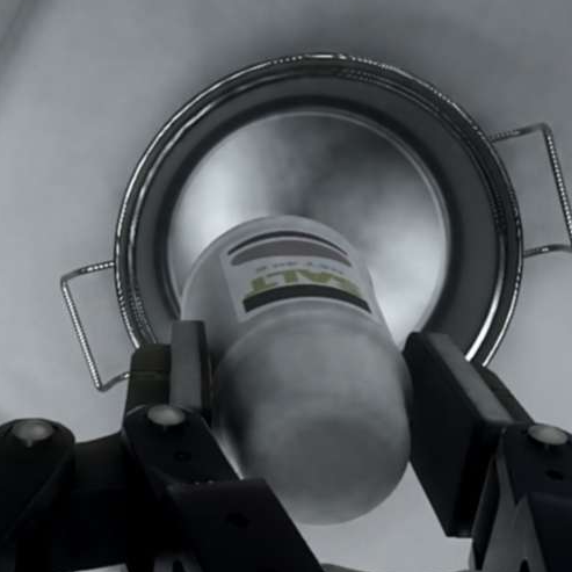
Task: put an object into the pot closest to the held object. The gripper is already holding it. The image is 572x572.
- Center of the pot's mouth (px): (313,263)
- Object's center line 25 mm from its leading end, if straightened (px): (279,324)
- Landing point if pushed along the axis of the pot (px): (275,303)
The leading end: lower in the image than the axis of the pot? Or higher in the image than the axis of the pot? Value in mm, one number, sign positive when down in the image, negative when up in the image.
10
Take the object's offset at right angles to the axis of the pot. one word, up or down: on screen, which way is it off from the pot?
down
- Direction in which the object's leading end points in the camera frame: [0.00, -0.39, 0.92]
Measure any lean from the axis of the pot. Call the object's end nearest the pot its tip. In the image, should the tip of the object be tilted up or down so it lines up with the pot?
down
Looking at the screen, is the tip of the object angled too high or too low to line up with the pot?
Too high
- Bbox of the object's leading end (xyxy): [180, 214, 371, 393]
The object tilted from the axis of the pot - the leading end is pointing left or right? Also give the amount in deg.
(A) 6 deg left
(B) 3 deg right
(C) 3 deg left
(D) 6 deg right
A
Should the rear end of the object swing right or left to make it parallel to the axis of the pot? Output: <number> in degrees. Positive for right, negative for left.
-6
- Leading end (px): (276,307)
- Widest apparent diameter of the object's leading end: 193 px
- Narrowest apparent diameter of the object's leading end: 176 px
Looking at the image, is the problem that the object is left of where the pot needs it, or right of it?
It's left of it.
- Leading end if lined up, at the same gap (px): (316,266)
